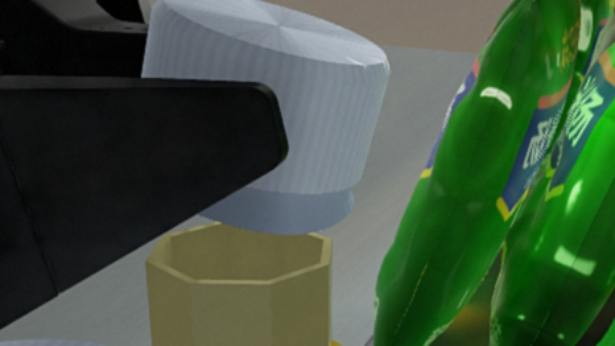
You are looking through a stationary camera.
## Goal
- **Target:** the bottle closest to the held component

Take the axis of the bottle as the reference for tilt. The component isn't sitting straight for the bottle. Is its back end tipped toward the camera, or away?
Toward

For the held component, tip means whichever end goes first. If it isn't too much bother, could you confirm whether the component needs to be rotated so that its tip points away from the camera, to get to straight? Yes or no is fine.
No

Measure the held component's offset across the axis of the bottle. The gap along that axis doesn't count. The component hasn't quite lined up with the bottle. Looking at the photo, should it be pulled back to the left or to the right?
It should be pulled back to the left.

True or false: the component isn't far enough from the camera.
False

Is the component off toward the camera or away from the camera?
away from the camera

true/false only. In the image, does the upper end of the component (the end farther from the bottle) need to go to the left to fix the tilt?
true

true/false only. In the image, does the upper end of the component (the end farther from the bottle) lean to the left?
false
